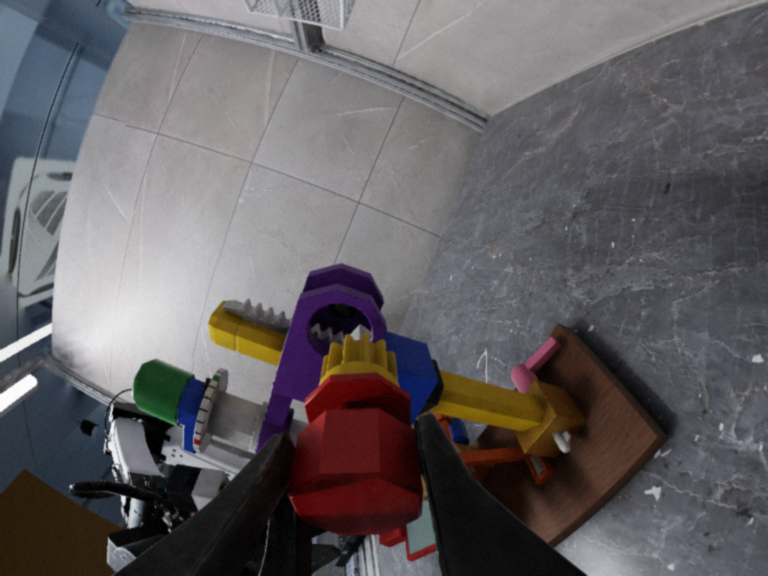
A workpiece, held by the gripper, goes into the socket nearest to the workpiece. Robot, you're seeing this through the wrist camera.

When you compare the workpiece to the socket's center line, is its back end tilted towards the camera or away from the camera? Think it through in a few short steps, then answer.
If it were straight, the workpiece would be seen about 30° from end-on
It's seen about 32° from end-on
Its back end leans 32 - 30 = 2° away from the camera, so its leading end points towards the camera
So: Away
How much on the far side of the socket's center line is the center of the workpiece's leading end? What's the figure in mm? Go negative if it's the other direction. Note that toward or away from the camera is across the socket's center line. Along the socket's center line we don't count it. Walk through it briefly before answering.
Leading end at [361, 330], socket at [342, 305]
Gap along the axis ≈ 32.3 mm
Pushed straight in, it lands at [361, 298]
Its miss has a component of 8.6 px towards the camera
Scale that way ≈ 1.77 px/mm
Offset = 8.6 / 1.77 = 4.9 mm
So: -4.9
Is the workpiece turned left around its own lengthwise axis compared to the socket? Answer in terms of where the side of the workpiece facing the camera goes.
No
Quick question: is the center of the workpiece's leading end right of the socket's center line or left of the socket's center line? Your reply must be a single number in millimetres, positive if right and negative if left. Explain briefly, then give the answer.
Leading end at [361, 330], socket at [342, 305]
Gap along the axis ≈ 32.3 mm
Pushed straight in, it lands at [361, 298]
Its miss has a component of 17.7 px right
Scale that way ≈ 1.96 px/mm
Offset = 17.7 / 1.96 = 9.0 mm
So: 9.0
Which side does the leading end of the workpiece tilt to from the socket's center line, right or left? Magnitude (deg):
Right, 1°
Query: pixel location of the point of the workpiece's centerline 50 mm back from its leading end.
[358, 415]
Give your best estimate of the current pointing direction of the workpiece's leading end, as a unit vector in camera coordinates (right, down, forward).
[-0.04, -0.43, 0.90]
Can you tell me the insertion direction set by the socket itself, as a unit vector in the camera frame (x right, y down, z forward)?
[-0.06, -0.39, 0.92]
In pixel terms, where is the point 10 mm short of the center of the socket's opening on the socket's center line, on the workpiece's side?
[342, 314]
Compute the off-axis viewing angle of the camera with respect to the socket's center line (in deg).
26°
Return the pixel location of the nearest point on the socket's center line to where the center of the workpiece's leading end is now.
[339, 338]
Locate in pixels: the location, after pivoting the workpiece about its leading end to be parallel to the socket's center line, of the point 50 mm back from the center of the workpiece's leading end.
[361, 410]
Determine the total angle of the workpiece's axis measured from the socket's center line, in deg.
3°
